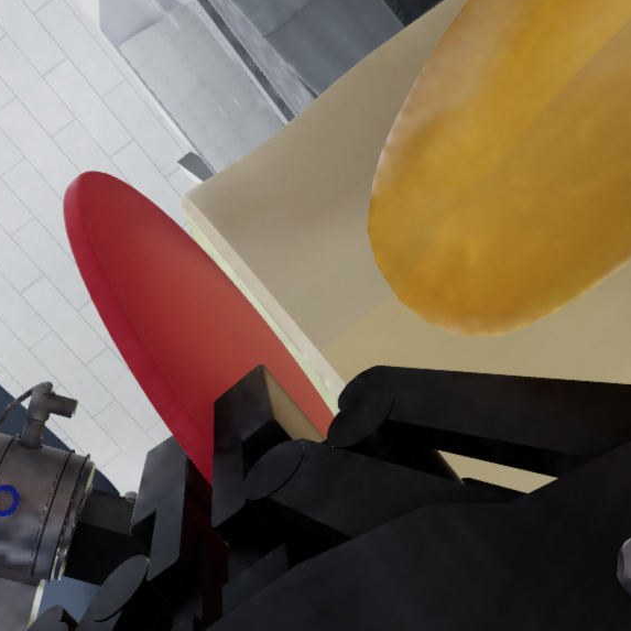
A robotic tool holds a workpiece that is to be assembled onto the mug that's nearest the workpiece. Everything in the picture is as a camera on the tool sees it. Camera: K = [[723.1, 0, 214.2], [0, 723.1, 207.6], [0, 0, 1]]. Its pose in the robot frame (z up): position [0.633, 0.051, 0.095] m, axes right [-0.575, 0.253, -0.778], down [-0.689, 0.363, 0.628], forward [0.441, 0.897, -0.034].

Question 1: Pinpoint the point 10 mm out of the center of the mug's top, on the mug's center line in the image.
(298, 441)
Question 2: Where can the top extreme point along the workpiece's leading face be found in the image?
(111, 173)
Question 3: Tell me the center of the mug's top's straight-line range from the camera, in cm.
13.3 cm
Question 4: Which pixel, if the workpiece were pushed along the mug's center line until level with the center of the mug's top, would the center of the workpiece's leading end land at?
(287, 336)
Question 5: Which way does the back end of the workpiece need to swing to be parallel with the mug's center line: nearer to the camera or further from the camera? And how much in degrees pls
nearer, 8°
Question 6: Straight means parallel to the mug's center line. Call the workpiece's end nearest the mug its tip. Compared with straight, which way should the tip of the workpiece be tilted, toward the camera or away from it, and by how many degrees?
Away from the camera, 8°
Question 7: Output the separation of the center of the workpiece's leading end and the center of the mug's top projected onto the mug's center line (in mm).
8.1 mm
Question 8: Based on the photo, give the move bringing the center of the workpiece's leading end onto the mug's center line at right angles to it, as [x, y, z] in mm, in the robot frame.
[-14.0, 5.9, 0.0]
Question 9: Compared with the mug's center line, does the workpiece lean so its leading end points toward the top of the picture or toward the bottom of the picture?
down
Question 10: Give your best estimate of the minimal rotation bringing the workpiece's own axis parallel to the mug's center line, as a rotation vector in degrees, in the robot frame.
[8, -4, 0]
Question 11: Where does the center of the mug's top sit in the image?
(342, 404)
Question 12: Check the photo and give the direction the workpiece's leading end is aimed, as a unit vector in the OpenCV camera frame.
[0.77, -0.63, -0.11]
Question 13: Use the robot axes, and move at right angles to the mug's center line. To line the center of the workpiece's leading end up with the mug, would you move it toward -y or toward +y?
+y
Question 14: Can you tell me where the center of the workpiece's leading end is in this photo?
(251, 365)
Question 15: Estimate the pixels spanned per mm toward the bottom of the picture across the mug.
6.0
